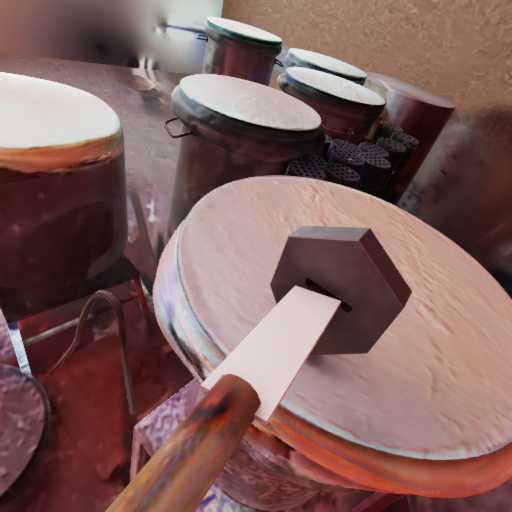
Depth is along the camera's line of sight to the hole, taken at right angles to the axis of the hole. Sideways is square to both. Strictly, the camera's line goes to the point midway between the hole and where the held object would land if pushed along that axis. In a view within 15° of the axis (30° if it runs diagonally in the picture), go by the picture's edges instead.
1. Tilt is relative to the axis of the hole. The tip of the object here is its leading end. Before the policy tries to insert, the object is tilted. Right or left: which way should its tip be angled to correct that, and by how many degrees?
Right, 3.2 degrees
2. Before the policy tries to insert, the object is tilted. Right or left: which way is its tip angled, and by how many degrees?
Left, 3.2 degrees
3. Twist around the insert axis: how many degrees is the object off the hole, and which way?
15.5°, counterclockwise
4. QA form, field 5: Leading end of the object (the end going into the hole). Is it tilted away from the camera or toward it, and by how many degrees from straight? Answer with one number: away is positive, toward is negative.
7.1°
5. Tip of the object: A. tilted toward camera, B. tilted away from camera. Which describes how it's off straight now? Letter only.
B
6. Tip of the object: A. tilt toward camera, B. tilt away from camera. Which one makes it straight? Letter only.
A
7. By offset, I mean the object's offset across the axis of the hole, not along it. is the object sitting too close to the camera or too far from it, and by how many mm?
too close to the camera, 1.6 mm
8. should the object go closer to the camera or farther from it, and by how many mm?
farther from the camera, 1.6 mm
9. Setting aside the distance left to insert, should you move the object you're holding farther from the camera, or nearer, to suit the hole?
Farther
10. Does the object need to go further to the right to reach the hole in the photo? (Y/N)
Y
